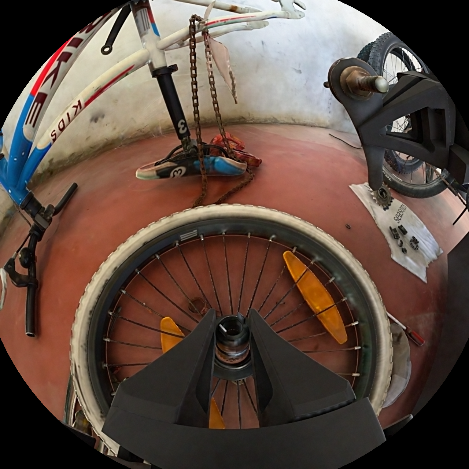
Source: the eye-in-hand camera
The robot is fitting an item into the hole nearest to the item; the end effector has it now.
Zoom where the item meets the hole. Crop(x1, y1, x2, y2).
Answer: crop(170, 290, 270, 390)
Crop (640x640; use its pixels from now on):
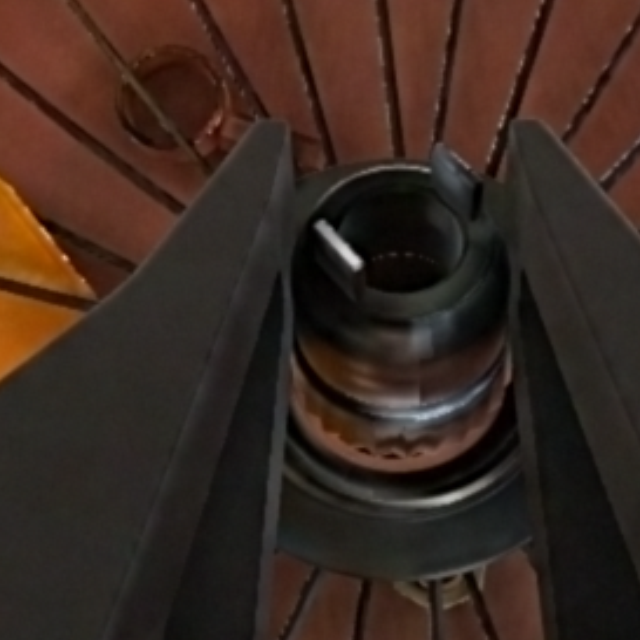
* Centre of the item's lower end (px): (401,373)
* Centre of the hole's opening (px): (397,363)
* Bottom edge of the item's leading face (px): (401,464)
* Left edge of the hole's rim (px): (257,359)
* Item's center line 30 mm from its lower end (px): (399,243)
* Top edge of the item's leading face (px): (402,289)
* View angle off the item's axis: 24°
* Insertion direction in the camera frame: [-0.02, 0.64, 0.77]
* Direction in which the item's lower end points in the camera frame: [0.00, 0.88, 0.48]

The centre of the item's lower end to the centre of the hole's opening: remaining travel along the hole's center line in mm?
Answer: Can't tell exactly from nearly end-on: probably 4 to 20 mm. A side view would settle it.
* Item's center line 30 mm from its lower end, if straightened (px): (406,357)
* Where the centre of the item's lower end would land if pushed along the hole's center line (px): (400,378)
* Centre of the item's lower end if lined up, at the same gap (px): (399,357)

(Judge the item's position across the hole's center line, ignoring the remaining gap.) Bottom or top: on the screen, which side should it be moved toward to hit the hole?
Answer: top

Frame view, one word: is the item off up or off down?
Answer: down

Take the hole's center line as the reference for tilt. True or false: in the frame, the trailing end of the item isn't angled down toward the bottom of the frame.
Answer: True

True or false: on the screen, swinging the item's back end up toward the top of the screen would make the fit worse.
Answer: True

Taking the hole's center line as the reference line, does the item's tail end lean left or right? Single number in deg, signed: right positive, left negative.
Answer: -1

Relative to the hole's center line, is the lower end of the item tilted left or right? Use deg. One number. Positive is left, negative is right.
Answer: -1
